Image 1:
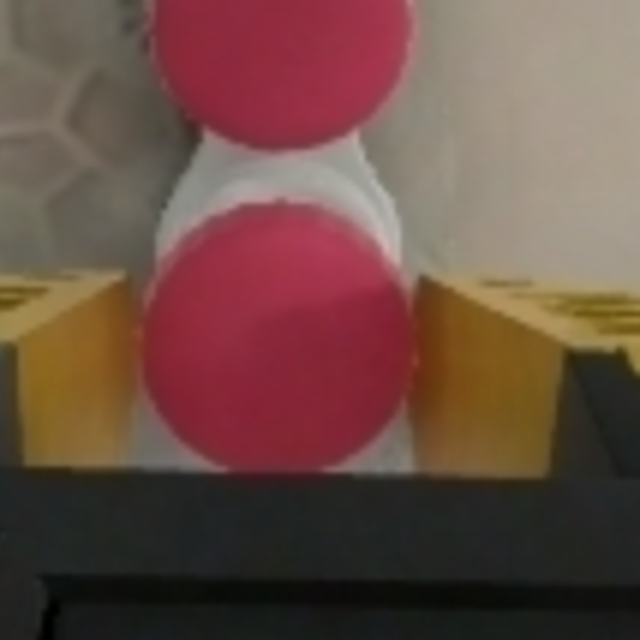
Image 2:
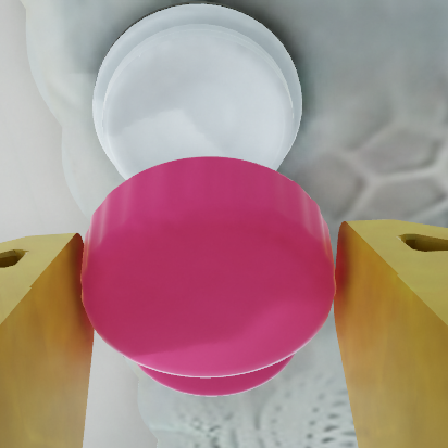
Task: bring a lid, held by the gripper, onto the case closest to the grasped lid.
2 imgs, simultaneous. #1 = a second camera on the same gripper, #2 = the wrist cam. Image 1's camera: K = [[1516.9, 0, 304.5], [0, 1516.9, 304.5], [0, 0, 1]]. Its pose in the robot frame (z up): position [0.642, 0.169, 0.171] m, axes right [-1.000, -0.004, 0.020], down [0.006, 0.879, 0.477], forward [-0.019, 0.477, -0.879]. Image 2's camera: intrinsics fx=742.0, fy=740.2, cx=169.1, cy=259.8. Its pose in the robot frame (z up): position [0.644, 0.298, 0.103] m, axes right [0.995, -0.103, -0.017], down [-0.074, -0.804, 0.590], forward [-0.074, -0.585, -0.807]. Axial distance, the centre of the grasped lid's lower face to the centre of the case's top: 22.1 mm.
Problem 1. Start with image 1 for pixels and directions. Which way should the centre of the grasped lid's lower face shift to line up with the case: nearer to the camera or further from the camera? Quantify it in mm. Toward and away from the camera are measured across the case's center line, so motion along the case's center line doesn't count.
further, 5.0 mm

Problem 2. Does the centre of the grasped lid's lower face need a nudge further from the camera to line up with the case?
yes

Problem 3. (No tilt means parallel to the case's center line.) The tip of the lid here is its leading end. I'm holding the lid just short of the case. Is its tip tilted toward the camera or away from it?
Away from the camera.

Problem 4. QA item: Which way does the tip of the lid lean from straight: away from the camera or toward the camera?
The tip leans 8° away from the camera.

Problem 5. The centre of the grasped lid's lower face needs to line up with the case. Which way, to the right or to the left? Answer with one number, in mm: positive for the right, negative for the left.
0.3

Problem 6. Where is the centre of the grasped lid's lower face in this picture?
[277, 328]

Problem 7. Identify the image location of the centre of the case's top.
[279, 274]

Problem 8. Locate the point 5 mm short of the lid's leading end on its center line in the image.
[277, 346]

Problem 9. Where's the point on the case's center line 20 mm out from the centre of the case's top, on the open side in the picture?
[280, 359]

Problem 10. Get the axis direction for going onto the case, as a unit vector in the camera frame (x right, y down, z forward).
[-0.02, -0.48, 0.88]

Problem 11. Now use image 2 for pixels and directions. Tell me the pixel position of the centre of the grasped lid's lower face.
[206, 253]

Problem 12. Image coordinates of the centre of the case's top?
[197, 130]

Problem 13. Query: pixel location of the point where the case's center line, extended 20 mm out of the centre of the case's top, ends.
[199, 207]

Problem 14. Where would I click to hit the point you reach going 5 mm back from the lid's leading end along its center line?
[207, 283]

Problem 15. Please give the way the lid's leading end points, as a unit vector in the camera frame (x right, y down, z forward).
[0.01, -0.70, 0.71]

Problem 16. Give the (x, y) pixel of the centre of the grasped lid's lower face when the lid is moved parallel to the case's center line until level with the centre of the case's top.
[202, 162]

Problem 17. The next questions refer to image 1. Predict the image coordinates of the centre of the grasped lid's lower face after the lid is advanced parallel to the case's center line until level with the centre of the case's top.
[276, 236]
